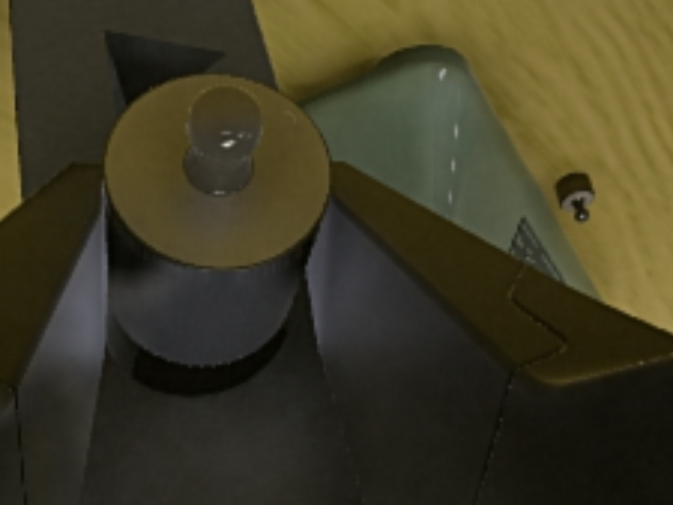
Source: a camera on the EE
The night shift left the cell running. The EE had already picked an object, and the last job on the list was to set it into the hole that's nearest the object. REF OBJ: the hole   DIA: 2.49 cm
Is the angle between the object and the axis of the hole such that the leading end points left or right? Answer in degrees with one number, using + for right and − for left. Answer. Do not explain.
-10
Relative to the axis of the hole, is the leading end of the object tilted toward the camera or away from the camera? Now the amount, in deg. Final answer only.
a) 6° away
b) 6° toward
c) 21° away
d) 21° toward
a
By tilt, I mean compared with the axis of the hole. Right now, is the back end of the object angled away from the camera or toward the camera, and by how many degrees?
Toward the camera, 6 degrees
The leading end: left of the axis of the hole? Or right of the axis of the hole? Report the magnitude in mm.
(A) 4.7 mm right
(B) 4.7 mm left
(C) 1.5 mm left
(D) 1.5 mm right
D
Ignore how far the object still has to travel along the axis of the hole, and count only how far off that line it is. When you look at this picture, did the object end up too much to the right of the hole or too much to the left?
right
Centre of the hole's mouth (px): (195, 307)
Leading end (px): (200, 278)
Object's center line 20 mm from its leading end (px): (213, 199)
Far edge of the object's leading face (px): (178, 197)
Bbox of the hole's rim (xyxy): [100, 225, 292, 396]
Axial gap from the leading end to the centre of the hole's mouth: 7.7 mm
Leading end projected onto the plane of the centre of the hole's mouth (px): (207, 305)
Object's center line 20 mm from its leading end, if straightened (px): (176, 189)
